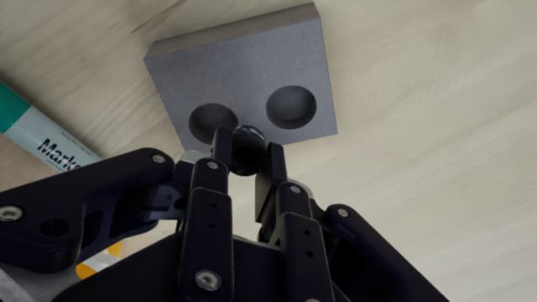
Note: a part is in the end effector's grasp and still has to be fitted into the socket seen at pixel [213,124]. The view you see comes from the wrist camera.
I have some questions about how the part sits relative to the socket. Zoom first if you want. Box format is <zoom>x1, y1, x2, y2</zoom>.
<zoom>130, 40, 330, 240</zoom>
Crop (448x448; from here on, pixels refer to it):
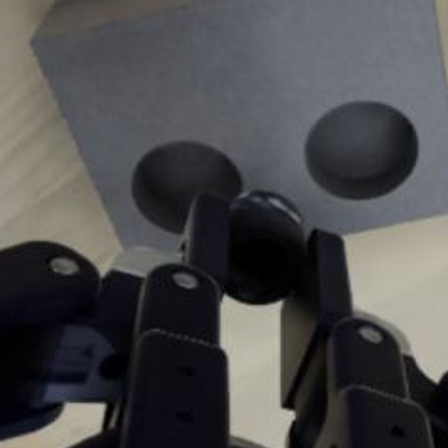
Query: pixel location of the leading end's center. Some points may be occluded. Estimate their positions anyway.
[259, 232]
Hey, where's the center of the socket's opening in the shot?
[187, 190]
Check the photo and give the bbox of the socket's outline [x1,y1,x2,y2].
[131, 141, 243, 235]
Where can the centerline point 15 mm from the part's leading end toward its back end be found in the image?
[258, 263]
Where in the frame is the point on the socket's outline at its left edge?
[130, 183]
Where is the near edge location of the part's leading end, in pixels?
[265, 190]
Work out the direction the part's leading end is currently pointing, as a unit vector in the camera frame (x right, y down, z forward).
[-0.03, -0.45, 0.89]
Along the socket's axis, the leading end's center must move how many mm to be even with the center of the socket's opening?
13 mm
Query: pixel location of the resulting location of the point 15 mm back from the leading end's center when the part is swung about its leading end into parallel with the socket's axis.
[257, 273]
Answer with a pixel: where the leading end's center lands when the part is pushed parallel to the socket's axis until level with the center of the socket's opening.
[261, 200]
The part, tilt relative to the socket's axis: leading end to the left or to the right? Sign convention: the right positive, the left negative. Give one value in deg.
1
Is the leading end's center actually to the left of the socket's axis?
No
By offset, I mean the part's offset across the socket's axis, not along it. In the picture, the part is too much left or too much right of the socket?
Too much right
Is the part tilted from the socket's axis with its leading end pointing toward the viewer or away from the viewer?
Away
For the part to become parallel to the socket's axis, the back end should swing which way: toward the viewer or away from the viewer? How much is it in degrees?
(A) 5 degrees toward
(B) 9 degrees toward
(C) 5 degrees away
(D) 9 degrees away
D
